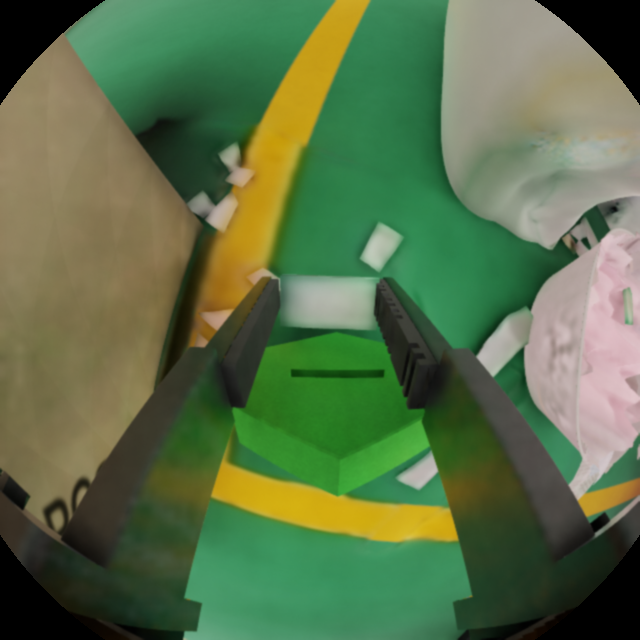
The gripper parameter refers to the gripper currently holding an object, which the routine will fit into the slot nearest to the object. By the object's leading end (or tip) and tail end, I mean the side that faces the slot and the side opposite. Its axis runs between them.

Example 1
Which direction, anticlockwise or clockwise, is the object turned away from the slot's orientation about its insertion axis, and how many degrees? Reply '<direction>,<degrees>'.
clockwise,10
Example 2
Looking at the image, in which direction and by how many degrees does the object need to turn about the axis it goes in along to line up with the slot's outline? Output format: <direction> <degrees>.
counterclockwise 10
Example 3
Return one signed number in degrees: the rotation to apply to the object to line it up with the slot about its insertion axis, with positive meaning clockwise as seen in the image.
-10
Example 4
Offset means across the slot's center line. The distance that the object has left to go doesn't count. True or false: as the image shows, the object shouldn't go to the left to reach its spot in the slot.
True
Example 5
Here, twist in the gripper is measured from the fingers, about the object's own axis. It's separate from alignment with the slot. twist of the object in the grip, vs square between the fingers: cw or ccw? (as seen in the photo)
cw
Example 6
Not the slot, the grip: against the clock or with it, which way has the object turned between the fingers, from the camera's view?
with
